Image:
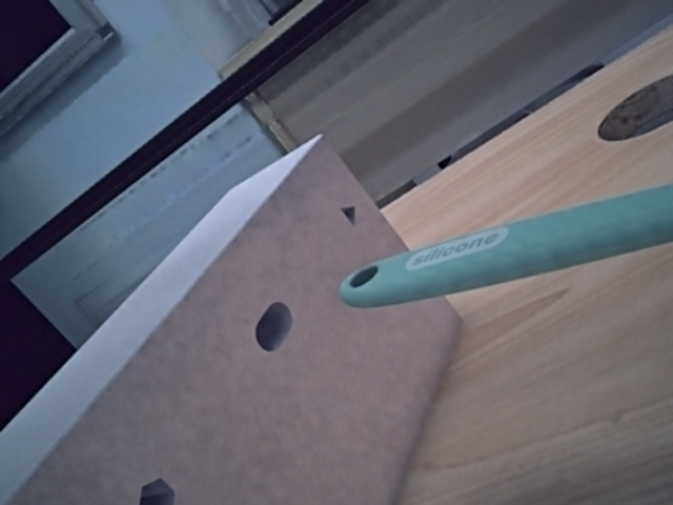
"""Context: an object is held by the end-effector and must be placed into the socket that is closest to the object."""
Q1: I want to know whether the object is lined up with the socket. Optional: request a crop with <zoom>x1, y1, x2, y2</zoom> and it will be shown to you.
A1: <zoom>160, 80, 580, 500</zoom>
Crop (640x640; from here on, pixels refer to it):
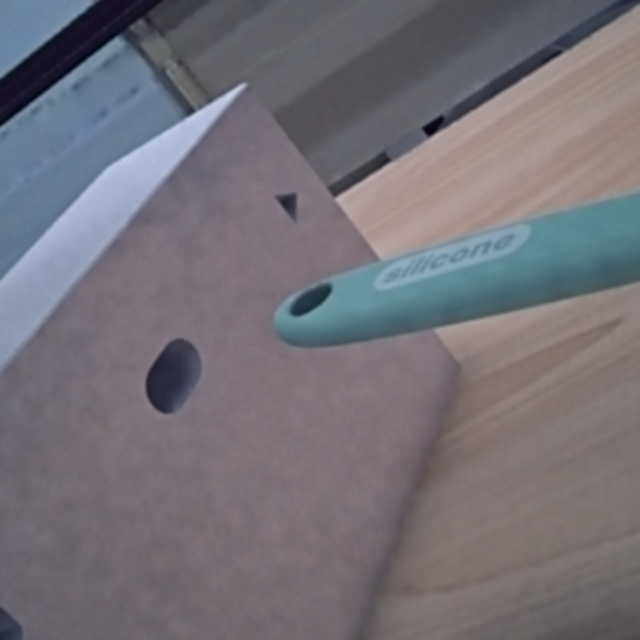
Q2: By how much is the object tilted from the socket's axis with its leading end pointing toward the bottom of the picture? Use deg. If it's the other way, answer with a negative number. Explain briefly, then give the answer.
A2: Leading end at (280, 323)
50 mm back along its center line: (584, 248)
If it were straight, that would be at (565, 213)
The difference has a component of 40.1 px toward the bottom of the picture
At about 8.04 px/mm, that's 40.1 / 8.04 = 5.0 mm
Its back end leans asin(5.0 / 50) = 6° that way, so its leading end points toward the top of the picture
So: -6
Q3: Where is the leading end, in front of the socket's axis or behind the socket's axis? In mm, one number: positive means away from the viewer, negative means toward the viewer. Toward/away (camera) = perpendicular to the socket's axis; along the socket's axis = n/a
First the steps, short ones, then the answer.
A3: Leading end at (280, 323), socket at (174, 375)
Gap along the axis ≈ 28.5 mm
Pushed straight in, it lands at (163, 368)
Its miss has a component of 8.2 px toward the viewer
Scale that way ≈ 4.24 px/mm
Offset = 8.2 / 4.24 = 1.9 mm
So: -1.9
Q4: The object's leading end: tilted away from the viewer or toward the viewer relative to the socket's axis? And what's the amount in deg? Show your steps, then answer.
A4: If it were straight, the object would be seen about 50° from end-on
It's seen about 52° from end-on
Its back end leans 52 - 50 = 2° away from the viewer, so its leading end points toward the viewer
So: 2° toward
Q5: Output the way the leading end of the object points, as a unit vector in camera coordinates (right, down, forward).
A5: [-0.76, 0.22, 0.61]
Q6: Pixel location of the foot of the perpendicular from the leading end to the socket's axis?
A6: (291, 331)
